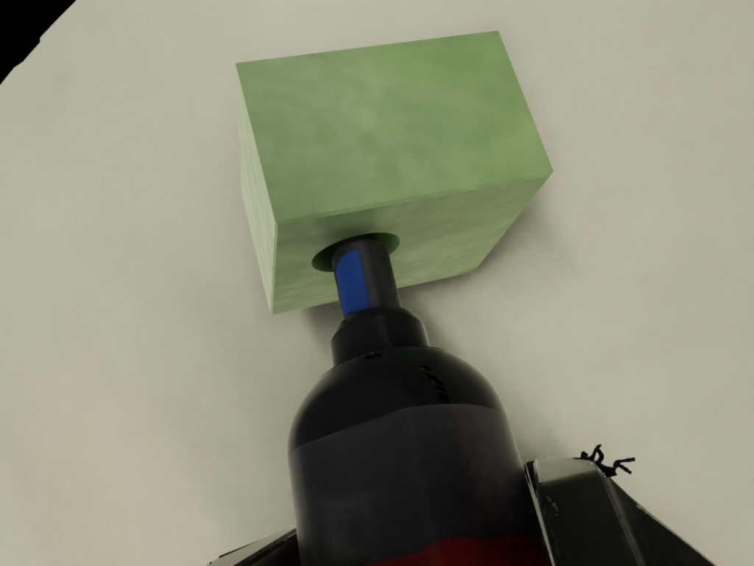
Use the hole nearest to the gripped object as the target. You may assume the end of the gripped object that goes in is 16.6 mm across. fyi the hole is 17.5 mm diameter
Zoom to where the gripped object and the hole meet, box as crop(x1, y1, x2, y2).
crop(110, 106, 570, 566)
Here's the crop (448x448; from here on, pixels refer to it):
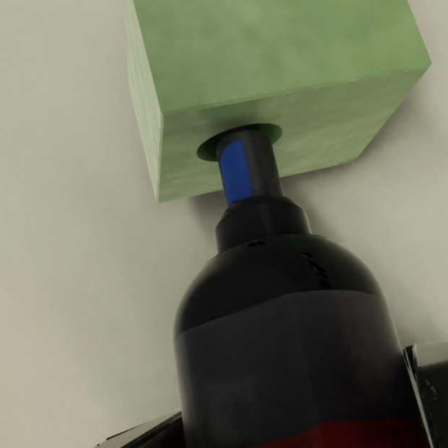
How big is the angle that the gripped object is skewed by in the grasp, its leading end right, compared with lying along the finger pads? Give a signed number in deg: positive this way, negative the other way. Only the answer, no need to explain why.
0
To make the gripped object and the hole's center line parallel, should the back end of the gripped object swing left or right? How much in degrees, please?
right, 3°
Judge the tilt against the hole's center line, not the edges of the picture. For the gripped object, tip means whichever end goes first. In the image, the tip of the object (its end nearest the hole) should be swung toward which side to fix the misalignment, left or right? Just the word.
left
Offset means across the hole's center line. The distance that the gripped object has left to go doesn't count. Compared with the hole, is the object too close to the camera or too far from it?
Too close
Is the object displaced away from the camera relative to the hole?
No
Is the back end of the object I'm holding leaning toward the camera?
Yes.
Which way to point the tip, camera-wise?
Toward the camera.
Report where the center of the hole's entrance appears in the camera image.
(239, 143)
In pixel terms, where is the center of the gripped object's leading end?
(243, 145)
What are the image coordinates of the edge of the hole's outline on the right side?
(282, 131)
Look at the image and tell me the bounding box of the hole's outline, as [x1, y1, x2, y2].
[196, 123, 282, 161]
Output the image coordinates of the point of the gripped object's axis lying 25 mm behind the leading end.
(269, 268)
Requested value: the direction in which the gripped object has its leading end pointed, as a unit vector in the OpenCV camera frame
[-0.19, -0.85, 0.49]
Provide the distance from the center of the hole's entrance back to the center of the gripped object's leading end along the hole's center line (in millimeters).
3 mm
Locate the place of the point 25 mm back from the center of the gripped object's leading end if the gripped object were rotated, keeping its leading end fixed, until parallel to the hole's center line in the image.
(280, 274)
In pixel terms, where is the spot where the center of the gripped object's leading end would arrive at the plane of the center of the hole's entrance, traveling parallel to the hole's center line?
(239, 130)
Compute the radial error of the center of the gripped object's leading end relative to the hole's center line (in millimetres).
7 mm
